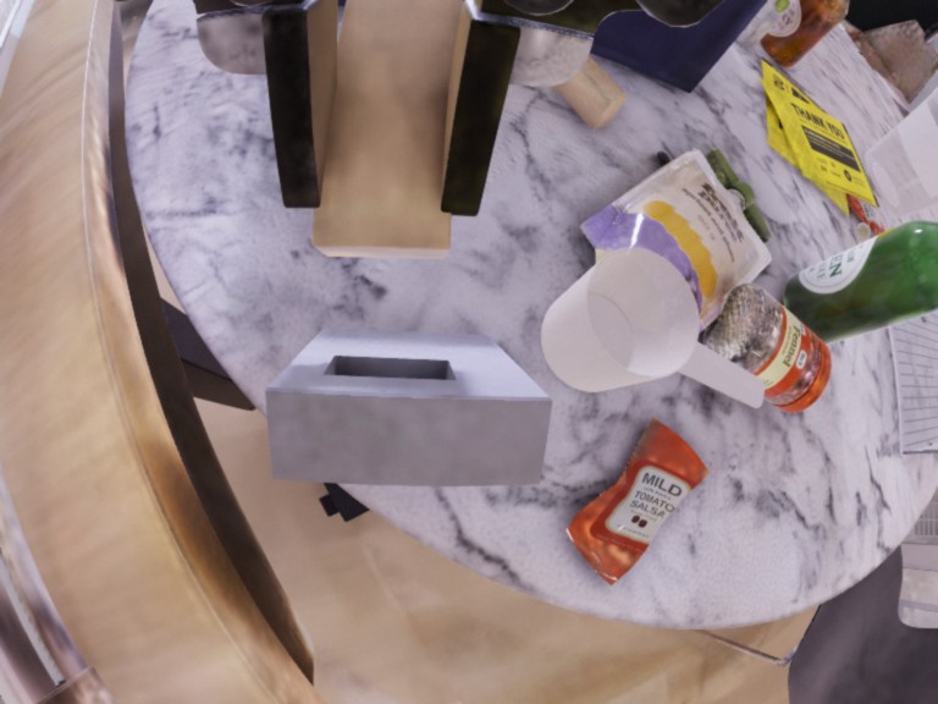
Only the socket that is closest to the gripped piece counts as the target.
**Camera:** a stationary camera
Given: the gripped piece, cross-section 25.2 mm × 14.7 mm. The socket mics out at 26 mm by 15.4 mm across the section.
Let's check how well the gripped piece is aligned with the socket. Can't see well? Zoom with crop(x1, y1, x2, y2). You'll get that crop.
crop(170, 0, 740, 570)
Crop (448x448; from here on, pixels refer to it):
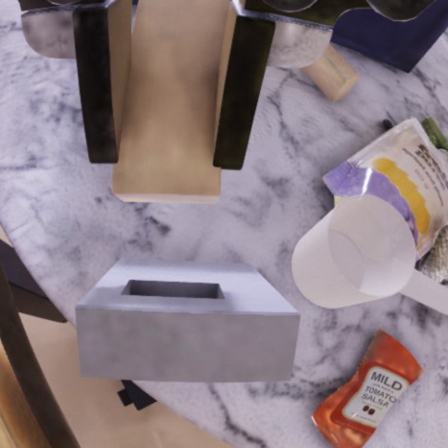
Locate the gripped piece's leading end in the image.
(167, 198)
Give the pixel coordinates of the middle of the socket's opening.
(173, 288)
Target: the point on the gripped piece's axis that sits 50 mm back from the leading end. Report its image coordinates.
(181, 31)
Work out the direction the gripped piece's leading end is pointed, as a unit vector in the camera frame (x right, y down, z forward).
[-0.04, 1.00, 0.08]
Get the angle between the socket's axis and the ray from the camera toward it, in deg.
74.6 degrees
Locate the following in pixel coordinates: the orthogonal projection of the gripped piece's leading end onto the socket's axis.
(177, 199)
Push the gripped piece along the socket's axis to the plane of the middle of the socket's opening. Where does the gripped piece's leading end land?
(162, 290)
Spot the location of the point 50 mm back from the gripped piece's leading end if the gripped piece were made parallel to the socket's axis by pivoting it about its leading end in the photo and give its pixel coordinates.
(186, 17)
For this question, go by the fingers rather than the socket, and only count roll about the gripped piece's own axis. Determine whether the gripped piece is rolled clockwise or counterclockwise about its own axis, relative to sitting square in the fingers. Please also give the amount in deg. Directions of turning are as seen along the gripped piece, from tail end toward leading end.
clockwise, 1.3 degrees
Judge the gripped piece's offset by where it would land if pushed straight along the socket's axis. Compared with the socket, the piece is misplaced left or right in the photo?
Left
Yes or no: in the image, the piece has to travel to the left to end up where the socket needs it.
No
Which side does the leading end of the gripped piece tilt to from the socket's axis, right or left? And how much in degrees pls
right, 0.8 degrees
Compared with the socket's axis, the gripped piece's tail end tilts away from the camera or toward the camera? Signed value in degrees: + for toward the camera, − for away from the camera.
-8.8
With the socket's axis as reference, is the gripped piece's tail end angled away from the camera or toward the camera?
away
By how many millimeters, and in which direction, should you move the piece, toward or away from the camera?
2.1 mm away from the camera
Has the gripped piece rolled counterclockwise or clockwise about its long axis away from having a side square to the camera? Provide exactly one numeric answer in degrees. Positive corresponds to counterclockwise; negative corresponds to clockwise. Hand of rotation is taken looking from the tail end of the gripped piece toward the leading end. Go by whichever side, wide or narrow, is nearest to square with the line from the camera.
-4.5
